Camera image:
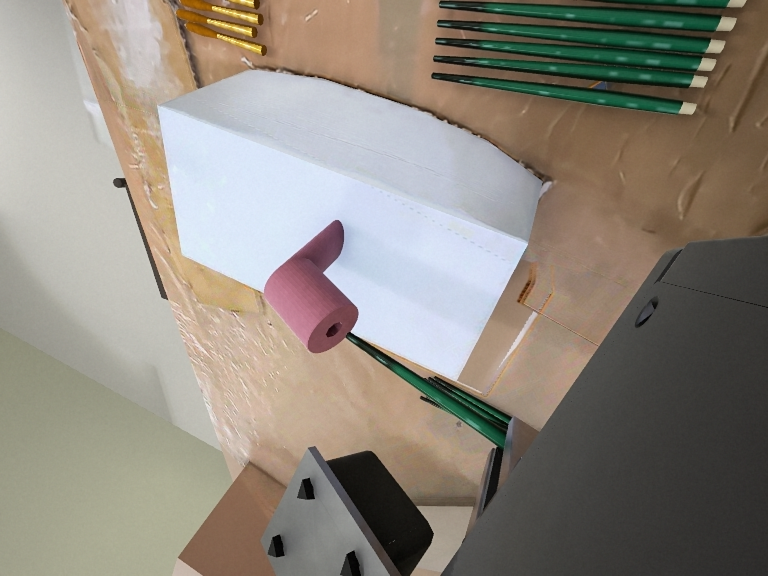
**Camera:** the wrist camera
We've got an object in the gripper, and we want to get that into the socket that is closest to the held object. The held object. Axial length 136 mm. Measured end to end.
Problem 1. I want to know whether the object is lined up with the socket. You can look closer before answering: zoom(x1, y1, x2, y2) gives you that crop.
zoom(310, 300, 420, 410)
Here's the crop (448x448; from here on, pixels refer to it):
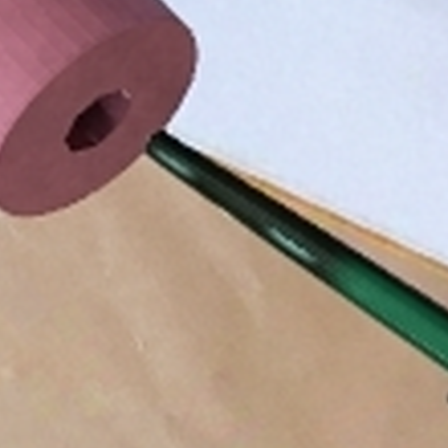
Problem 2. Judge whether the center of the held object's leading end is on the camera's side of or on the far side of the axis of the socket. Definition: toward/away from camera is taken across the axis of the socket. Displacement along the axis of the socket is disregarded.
Far side
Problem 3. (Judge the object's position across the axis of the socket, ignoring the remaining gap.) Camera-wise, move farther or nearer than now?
Nearer
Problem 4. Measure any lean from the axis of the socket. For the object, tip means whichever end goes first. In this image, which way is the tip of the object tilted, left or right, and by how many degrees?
Left, 12 degrees
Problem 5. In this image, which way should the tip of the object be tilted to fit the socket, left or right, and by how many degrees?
Right, 12 degrees
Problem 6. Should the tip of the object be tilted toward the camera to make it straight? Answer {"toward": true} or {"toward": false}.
{"toward": false}
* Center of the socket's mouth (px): (98, 121)
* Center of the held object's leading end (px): (147, 137)
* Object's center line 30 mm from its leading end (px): (372, 290)
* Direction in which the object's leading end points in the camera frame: [-0.82, -0.49, 0.30]
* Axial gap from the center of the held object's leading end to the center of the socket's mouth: 4.4 mm
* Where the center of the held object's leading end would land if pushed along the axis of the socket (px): (122, 111)
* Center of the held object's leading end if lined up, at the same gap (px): (122, 148)
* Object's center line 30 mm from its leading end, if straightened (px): (328, 332)
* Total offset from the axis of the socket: 3.5 mm
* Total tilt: 14 deg
